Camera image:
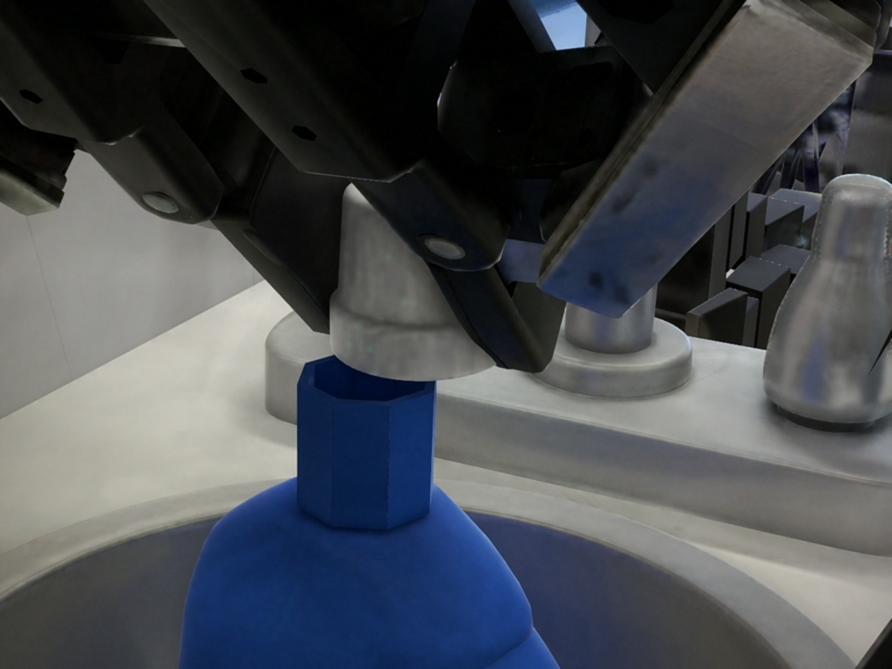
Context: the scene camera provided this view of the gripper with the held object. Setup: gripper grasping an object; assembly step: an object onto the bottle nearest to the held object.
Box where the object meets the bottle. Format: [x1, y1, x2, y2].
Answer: [280, 180, 630, 530]
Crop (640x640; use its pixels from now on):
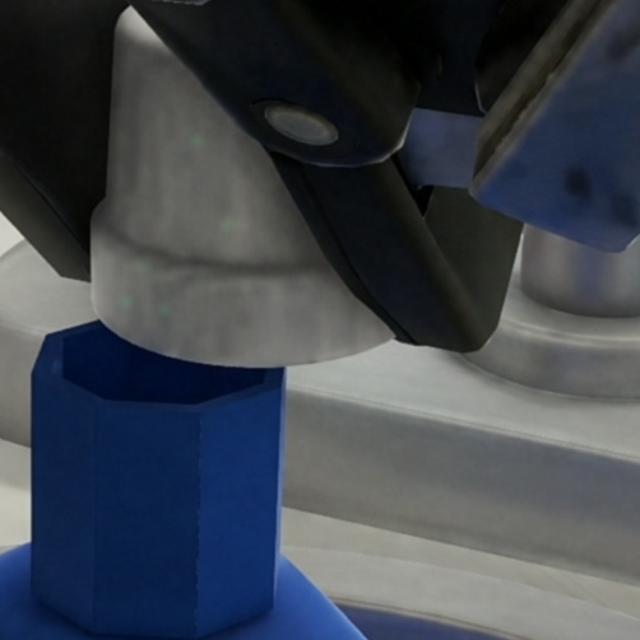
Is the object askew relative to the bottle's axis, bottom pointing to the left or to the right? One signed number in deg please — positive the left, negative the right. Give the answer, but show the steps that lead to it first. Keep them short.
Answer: Bottom at (256, 300)
10 mm back along its center line: (258, 179)
If it were straight, that would be at (259, 178)
The difference has a component of 1.6 px to the left
At about 13.21 px/mm, that's 1.6 / 13.21 = 0.1 mm
Its upper end leans asin(0.1 / 10) = 1° that way, so its bottom points to the right
Answer: -1
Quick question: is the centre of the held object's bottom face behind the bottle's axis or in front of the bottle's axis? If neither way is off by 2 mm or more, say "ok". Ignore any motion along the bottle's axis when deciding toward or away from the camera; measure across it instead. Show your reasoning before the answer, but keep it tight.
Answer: Bottom at (256, 300), bottle at (161, 359)
Gap along the axis ≈ 3.4 mm
Pushed straight on, it lands at (255, 341)
Its miss has a component of 19.3 px away from the viewer
Scale that way ≈ 5.04 px/mm
Offset = 19.3 / 5.04 = 3.8 mm
Answer: behind
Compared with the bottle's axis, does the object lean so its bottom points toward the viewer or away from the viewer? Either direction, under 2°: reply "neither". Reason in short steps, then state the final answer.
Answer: If it were straight, the object would be seen about 68° from end-on
It's seen about 67° from end-on
Its upper end leans 68 - 67 = 1° toward the viewer, so its bottom points away from the viewer
Answer: neither
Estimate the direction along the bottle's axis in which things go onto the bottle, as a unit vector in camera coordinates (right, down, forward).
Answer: [-0.03, 0.93, 0.36]
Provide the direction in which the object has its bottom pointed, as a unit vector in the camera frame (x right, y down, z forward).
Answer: [-0.02, 0.92, 0.39]
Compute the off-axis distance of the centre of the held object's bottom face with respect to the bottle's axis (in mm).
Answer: 8.1
